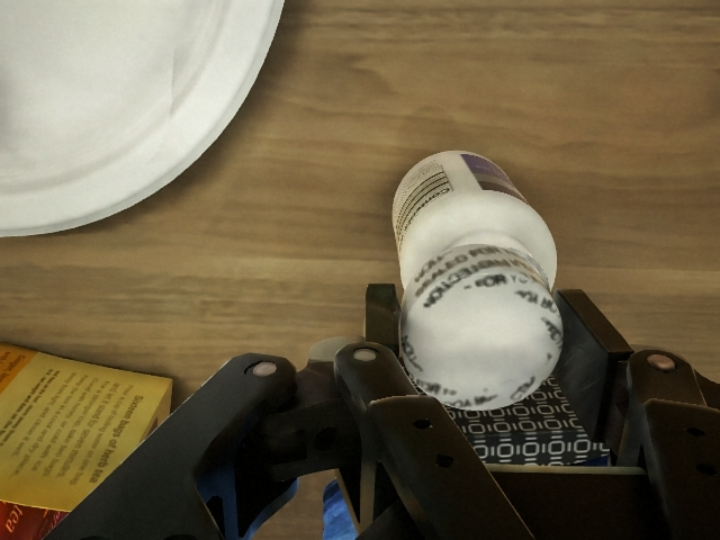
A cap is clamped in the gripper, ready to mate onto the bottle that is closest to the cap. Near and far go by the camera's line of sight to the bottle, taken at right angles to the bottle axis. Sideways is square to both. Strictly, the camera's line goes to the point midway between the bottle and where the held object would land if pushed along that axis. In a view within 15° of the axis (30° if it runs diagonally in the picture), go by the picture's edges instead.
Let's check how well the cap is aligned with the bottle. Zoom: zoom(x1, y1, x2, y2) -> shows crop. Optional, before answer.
zoom(360, 150, 680, 470)
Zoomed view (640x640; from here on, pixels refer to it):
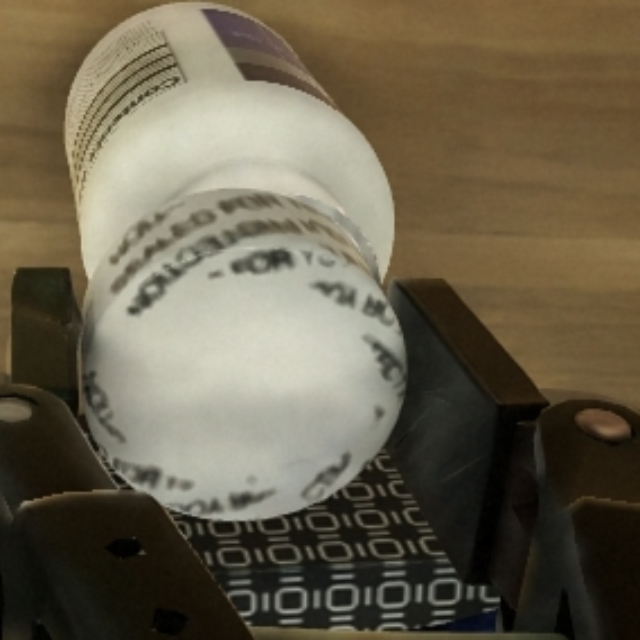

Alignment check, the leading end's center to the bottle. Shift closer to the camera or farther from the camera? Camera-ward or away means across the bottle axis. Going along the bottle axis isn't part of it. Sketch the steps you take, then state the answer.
Leading end at (226, 319), bottle at (266, 300)
Gap along the axis ≈ 6.1 mm
Pushed straight on, it lands at (219, 299)
Its miss has a component of 17.4 px closer to the camera
Scale that way ≈ 6.71 px/mm
Offset = 17.4 / 6.71 = 2.6 mm
Final answer: farther

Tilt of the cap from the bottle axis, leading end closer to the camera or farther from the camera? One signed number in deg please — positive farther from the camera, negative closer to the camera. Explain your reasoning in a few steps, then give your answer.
If it were straight, the cap would be seen about 28° from end-on
It's seen about 31° from end-on
Its rear end leans 31 - 28 = 3° farther from the camera, so its leading end points closer to the camera
Final answer: -3

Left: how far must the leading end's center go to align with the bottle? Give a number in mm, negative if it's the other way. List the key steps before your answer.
Leading end at (226, 319), bottle at (266, 300)
Gap along the axis ≈ 6.1 mm
Pushed straight on, it lands at (219, 299)
Its miss has a component of 42.6 px left
Scale that way ≈ 7.61 px/mm
Offset = 42.6 / 7.61 = 5.6 mm
Final answer: -5.6
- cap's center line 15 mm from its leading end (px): (246, 380)
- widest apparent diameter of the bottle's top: 235 px
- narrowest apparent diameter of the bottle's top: 205 px
